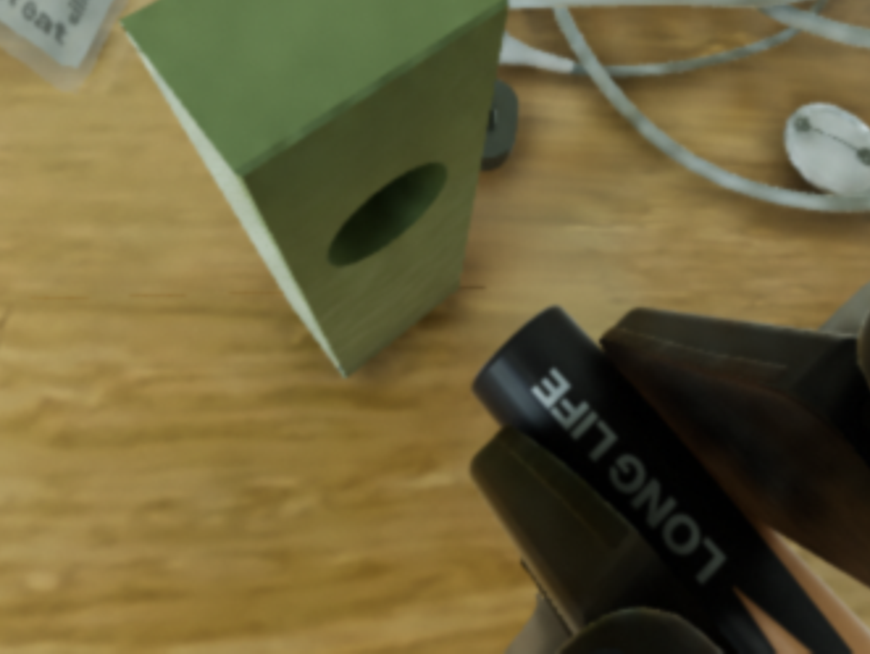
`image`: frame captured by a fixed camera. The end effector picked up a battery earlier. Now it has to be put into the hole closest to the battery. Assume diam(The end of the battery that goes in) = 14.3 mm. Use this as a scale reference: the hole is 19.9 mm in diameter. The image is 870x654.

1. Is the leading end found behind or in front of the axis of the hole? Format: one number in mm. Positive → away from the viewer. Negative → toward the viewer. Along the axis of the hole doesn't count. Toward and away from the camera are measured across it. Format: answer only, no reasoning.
-5.2
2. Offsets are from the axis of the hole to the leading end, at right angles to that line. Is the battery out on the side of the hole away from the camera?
No
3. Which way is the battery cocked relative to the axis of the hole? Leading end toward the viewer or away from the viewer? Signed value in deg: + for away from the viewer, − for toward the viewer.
3.1
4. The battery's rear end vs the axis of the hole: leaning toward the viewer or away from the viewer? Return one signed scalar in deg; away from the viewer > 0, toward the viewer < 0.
-3.1
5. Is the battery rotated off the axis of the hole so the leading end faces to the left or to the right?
Left
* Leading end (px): (513, 345)
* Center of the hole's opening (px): (389, 215)
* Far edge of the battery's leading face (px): (517, 352)
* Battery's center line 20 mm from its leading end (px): (645, 490)
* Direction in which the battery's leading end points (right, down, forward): [-0.66, -0.65, 0.37]
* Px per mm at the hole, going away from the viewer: 2.4
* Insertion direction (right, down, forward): [-0.64, -0.70, 0.32]
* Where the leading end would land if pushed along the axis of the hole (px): (389, 199)
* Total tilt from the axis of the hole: 3.8 degrees
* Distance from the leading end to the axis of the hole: 5.3 mm
